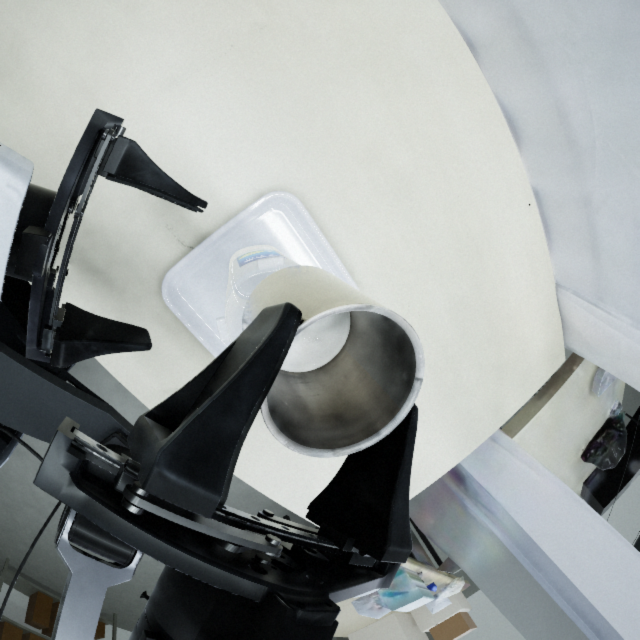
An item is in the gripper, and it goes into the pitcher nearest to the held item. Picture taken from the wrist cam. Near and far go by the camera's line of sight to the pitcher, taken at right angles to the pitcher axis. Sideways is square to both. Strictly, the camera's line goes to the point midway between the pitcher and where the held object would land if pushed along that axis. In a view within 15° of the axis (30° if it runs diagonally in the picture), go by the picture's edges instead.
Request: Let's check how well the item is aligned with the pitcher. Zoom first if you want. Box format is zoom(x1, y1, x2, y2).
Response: zoom(190, 220, 440, 470)
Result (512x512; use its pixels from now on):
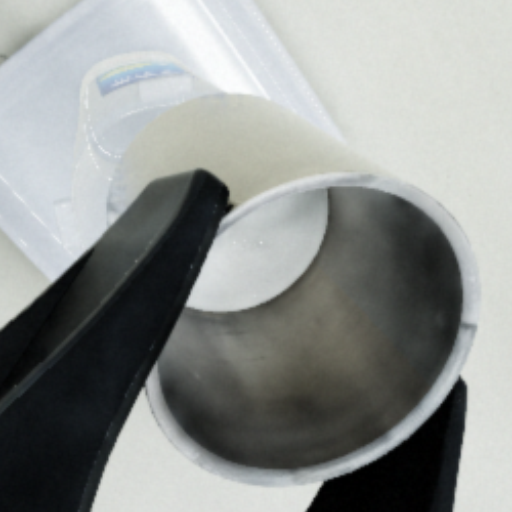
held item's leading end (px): [224, 209]
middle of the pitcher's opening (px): [189, 209]
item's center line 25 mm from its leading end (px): [247, 241]
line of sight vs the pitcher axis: 23°
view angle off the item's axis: 24°
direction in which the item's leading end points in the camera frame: [-0.30, -0.33, 0.90]
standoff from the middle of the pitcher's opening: 29 mm
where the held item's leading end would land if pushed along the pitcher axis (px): [204, 178]
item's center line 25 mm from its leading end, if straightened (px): [246, 242]

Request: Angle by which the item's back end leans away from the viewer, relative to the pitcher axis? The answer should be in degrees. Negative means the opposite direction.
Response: 0

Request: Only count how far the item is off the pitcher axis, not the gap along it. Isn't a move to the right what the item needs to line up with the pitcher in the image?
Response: No

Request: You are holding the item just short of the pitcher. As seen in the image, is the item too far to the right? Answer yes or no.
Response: Yes

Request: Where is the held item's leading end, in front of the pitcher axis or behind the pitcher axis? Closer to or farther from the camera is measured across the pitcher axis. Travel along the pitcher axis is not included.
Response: in front

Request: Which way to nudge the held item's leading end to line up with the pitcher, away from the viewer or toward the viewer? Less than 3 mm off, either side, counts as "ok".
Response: away
